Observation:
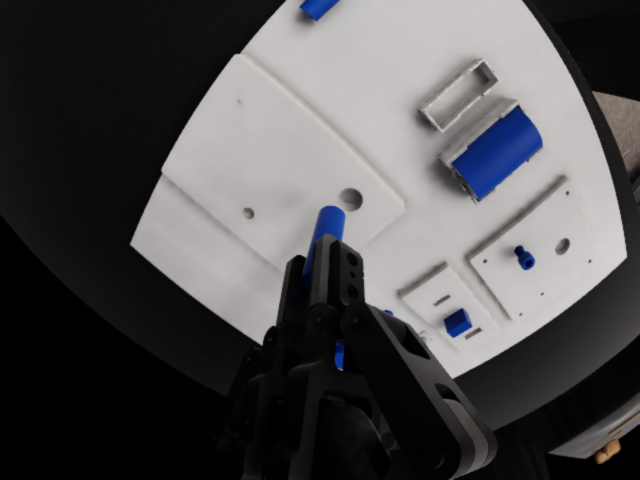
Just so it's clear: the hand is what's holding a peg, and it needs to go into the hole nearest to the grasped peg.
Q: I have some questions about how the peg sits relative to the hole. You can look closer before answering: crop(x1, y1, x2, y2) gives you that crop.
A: crop(290, 160, 390, 260)
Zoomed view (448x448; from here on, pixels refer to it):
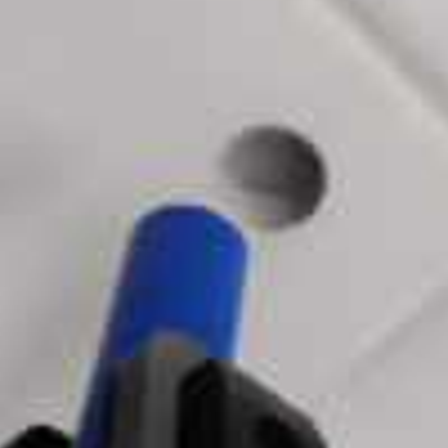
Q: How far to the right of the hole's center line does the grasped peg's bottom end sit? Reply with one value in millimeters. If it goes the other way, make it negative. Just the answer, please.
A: -9.7
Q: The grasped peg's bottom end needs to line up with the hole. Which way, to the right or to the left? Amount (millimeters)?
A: 9.7 mm right
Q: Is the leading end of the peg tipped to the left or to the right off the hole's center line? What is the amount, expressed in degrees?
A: 2° right
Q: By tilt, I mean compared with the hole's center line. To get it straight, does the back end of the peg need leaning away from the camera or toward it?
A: Toward the camera
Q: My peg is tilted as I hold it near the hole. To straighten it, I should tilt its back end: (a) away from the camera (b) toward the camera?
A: b
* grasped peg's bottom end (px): (188, 251)
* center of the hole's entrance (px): (268, 180)
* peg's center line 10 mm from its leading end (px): (177, 301)
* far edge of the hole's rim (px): (260, 231)
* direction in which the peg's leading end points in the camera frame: [0.16, -0.69, 0.70]
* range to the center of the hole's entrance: 18.8 cm
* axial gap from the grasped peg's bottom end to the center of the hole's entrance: 24.8 mm
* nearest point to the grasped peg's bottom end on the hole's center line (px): (263, 254)
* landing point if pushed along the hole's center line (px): (202, 177)
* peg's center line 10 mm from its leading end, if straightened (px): (181, 286)
